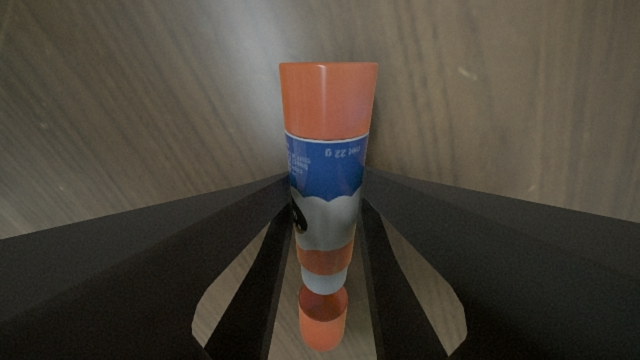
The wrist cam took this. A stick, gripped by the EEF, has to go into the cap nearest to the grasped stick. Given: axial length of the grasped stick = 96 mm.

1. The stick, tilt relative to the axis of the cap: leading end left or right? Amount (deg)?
0°
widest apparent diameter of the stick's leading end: 45 px
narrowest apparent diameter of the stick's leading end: 42 px
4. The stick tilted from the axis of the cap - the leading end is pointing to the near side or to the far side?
far side
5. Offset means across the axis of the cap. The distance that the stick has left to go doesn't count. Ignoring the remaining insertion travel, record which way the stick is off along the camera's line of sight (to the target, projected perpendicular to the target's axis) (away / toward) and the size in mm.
Away, 3.4 mm
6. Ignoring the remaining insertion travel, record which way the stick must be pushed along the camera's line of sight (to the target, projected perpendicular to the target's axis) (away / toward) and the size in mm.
Toward, 3.4 mm
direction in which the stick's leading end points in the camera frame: [0.00, 0.85, 0.53]
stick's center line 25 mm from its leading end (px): (324,240)
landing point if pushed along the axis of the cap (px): (323,290)
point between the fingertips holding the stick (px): (325,182)
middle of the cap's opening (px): (323,295)
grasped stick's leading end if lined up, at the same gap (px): (323,276)
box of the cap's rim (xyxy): [299, 276, 346, 319]
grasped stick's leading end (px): (323,271)
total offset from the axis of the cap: 3.4 mm
